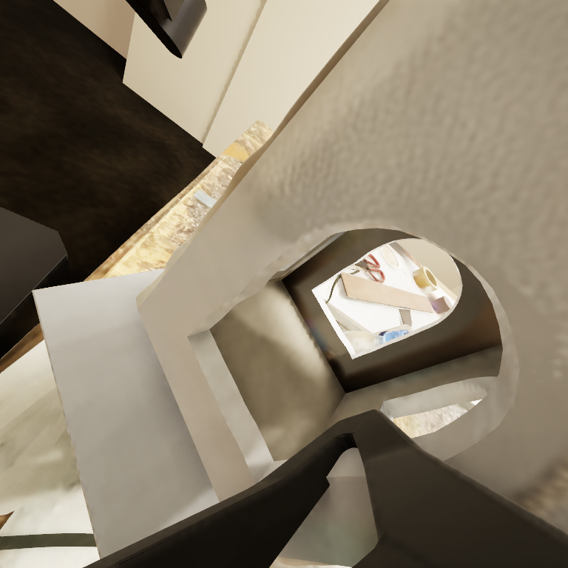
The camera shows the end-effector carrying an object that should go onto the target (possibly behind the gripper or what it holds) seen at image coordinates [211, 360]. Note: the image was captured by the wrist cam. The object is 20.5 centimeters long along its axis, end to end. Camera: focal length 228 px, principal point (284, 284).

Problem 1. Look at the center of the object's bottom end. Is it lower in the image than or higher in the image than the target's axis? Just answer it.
lower
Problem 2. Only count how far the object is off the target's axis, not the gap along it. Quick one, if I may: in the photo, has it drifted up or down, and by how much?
Down, 13.8 mm
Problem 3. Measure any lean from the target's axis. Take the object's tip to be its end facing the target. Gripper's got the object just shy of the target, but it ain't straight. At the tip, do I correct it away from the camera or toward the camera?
Away
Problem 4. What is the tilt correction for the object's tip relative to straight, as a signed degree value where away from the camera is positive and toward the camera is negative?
+12°
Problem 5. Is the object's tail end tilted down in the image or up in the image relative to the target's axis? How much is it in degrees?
up, 2°
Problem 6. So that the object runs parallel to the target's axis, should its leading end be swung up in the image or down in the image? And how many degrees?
up, 2°
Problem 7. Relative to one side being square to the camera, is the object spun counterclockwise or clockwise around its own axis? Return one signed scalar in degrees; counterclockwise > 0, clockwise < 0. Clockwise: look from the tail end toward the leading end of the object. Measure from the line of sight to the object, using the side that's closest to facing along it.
6
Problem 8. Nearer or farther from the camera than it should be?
farther
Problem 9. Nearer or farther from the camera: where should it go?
nearer
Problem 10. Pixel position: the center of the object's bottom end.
(270, 360)
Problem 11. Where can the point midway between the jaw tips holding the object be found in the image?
(387, 469)
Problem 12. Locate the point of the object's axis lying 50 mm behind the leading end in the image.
(349, 321)
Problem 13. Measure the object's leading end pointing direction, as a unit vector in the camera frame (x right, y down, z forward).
[-0.70, 0.50, 0.51]
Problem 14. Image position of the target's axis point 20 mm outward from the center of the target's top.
(226, 351)
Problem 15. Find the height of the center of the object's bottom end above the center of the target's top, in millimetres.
24.9 mm
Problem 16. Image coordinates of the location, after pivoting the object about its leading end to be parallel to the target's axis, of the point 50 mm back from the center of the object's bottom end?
(341, 332)
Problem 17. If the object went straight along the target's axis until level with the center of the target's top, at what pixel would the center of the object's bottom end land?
(247, 369)
